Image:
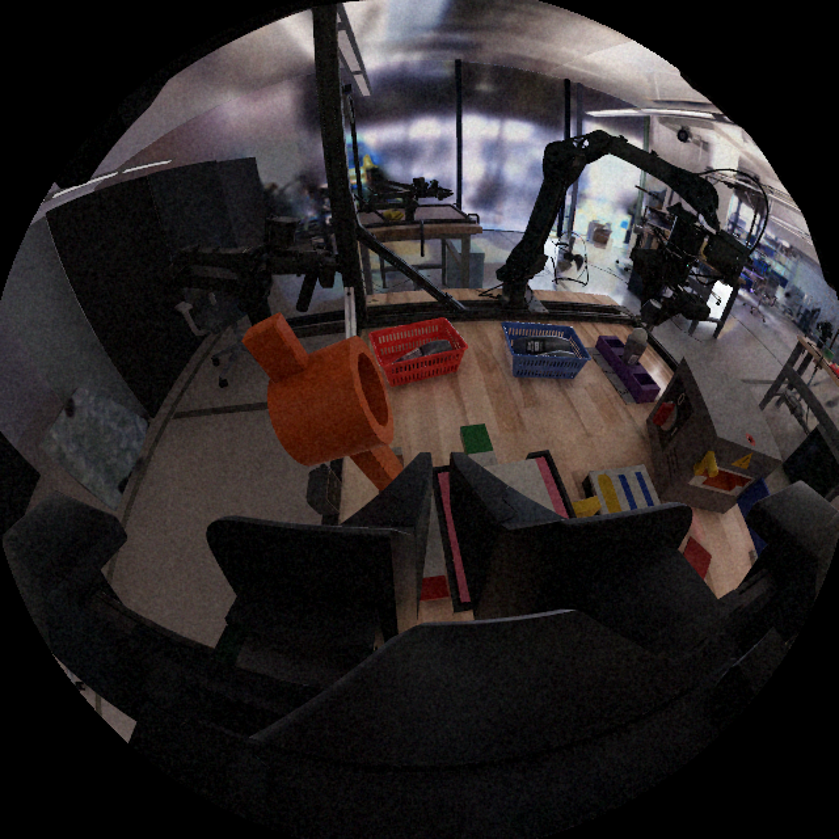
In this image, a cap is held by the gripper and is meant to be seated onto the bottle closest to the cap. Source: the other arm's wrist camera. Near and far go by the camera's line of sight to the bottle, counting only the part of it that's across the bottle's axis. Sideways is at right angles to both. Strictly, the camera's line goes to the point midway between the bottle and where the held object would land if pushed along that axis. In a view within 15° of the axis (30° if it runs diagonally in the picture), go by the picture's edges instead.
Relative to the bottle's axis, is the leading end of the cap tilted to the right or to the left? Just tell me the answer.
Left
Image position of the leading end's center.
(649, 316)
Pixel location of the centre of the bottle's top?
(642, 329)
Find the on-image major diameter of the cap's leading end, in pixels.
23
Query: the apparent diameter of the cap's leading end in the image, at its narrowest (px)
9
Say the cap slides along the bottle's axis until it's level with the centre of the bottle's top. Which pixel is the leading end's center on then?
(644, 330)
